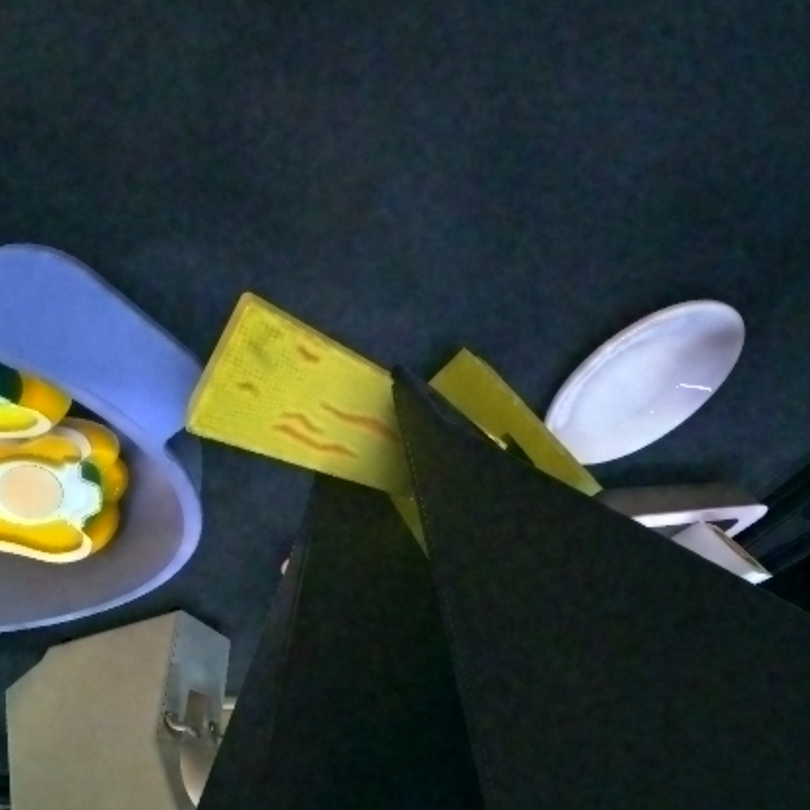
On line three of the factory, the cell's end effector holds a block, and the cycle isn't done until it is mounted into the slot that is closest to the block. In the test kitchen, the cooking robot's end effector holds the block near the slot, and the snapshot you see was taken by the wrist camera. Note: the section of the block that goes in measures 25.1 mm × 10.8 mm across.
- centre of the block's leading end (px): (470, 469)
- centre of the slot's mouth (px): (484, 475)
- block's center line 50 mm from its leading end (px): (334, 410)
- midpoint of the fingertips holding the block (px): (380, 417)
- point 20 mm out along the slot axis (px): (452, 464)
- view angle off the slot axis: 24.9°
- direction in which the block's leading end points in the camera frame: [0.76, 0.35, 0.55]
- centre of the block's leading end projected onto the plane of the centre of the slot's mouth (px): (477, 471)
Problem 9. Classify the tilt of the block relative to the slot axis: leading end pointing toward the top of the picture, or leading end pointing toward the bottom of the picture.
down
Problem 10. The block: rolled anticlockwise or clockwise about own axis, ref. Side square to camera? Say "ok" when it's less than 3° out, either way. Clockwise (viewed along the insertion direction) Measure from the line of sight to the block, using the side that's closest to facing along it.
clockwise
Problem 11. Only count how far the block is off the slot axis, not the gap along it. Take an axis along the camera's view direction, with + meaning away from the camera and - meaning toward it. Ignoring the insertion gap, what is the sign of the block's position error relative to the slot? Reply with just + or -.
+
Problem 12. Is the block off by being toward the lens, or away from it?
Away from the lens, 2.5 mm.
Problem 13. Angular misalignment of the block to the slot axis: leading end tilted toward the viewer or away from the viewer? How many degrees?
toward, 10.1°
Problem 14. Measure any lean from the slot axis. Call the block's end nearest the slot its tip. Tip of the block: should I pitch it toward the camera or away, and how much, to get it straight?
Away, 10.1°
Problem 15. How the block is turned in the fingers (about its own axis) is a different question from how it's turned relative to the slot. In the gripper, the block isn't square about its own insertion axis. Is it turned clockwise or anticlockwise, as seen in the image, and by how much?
anticlockwise, 15.0°
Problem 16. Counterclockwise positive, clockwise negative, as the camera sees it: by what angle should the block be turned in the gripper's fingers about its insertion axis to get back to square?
-15.0°
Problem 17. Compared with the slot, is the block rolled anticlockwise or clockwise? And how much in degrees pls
anticlockwise, 14.3°
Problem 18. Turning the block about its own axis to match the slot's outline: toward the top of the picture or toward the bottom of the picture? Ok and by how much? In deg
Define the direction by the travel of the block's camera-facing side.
down, 14.3°
